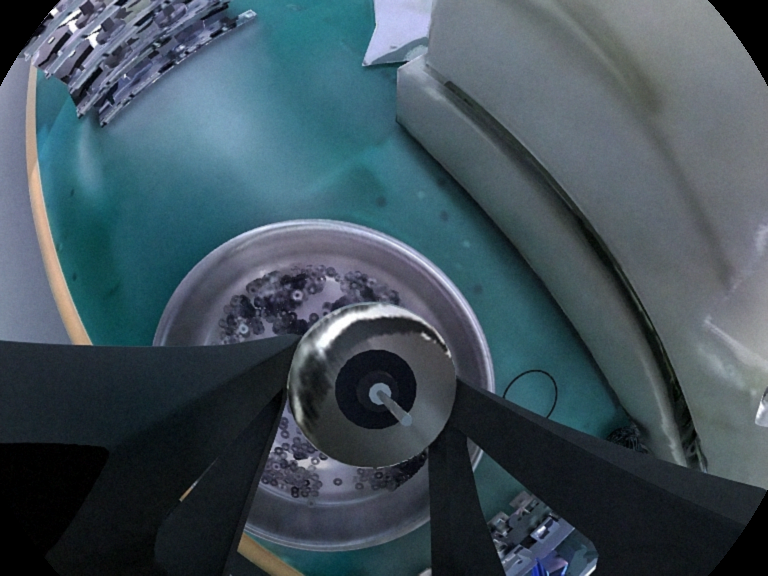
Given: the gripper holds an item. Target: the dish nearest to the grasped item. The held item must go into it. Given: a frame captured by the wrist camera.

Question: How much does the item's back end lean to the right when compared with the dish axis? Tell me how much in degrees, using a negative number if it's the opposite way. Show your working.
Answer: Leading end at (373, 386)
30 mm back along its center line: (404, 417)
If it were straight, that would be at (390, 437)
The difference has a component of 13.7 px to the right
At about 7.24 px/mm, that's 13.7 / 7.24 = 1.9 mm
Its back end leans asin(1.9 / 30) = 4° that way, so its leading end points to the left
Answer: +4
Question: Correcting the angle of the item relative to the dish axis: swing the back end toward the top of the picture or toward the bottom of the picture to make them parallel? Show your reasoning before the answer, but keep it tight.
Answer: Leading end at (373, 386)
30 mm back along its center line: (404, 417)
If it were straight, that would be at (390, 437)
The difference has a component of 17.9 px toward the top of the picture
At about 6.56 px/mm, that's 17.9 / 6.56 = 2.7 mm
Its back end leans asin(2.7 / 30) = 5° that way, so its leading end points toward the bottom of the picture
Answer: down
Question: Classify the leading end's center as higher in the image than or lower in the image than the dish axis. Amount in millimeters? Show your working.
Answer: Leading end at (373, 386), dish at (311, 413)
Gap along the axis ≈ 29.8 mm
Pushed straight in, it lands at (365, 365)
Its miss has a component of 49.0 px toward the top of the picture
Scale that way ≈ 2.85 px/mm
Offset = 49.0 / 2.85 = 17.2 mm
Answer: higher, 17.2 mm
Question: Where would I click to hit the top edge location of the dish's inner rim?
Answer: (312, 229)
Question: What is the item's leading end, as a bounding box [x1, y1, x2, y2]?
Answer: [288, 303, 451, 463]
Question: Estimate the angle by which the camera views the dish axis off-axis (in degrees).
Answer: 20°
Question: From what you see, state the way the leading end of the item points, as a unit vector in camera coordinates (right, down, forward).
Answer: [-0.18, 0.18, 0.97]
